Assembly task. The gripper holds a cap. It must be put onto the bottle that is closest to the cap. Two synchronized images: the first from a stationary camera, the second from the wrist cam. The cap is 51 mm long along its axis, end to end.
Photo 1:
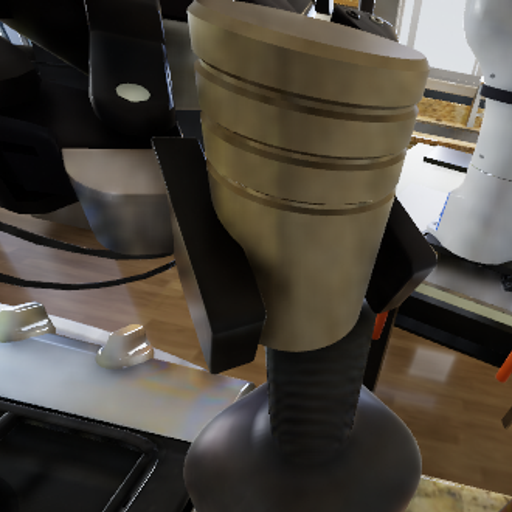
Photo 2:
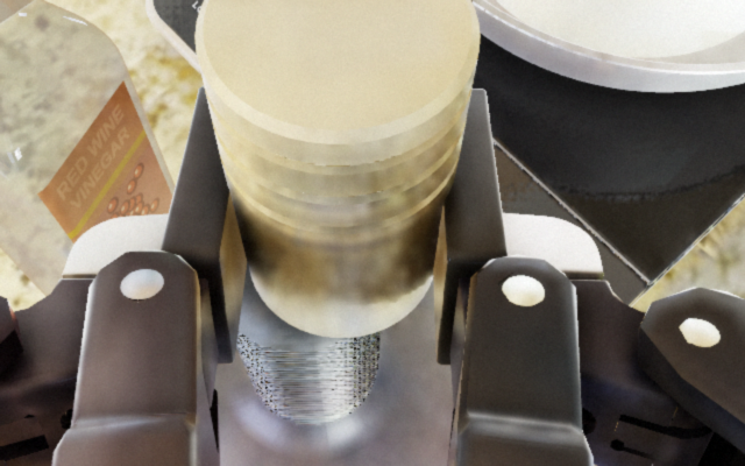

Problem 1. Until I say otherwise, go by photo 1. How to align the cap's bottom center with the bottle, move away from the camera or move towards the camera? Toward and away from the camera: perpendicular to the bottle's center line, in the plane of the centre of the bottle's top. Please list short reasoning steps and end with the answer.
Photo 1: bottom at (297, 298), bottle at (322, 301)
Photo 2: bottom at (342, 251), bottle at (298, 264)
Let g be the gap along the axis, d the offset away from photo 1's camera, and s the offset to the right in photo 1
s ≈ -5.9 mm
In photo 1 it looks 0.2 mm out along the axis: 0.76 g + 0.65 d + 0.03 s = 0.2
In photo 2 it looks 1.0 mm out along the axis: 0.39 g - 0.72 d + 0.58 s = 1.0
Solving: g = 3.9 mm, d = -4.0 mm
Final answer: away
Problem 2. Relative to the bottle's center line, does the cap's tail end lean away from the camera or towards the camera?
towards
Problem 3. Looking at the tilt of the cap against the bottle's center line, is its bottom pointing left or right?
left
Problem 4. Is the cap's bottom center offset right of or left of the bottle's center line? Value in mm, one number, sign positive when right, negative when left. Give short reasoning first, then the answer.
Bottom at (297, 298), bottle at (322, 301)
Gap along the axis ≈ 4.1 mm
Pushed straight on, it lands at (297, 311)
Its miss has a component of 24.4 px left
Scale that way ≈ 4.11 px/mm
Offset = 24.4 / 4.11 = 5.9 mm
Final answer: -5.9
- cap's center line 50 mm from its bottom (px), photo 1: (319, 37)
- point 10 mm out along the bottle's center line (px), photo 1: (324, 269)
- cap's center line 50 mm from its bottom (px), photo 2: (338, 29)
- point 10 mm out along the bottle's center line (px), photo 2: (295, 239)
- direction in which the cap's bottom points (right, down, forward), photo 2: [-0.02, 0.50, 0.86]
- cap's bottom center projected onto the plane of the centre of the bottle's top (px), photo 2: (342, 261)
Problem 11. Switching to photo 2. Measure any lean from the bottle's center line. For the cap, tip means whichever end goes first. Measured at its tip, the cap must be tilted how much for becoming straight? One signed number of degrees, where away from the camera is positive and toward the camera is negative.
+6°
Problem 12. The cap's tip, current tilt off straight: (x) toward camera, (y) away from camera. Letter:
x
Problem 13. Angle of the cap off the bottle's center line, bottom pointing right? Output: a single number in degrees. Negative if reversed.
-1
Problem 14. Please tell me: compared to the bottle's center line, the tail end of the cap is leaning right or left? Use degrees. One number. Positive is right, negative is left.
1
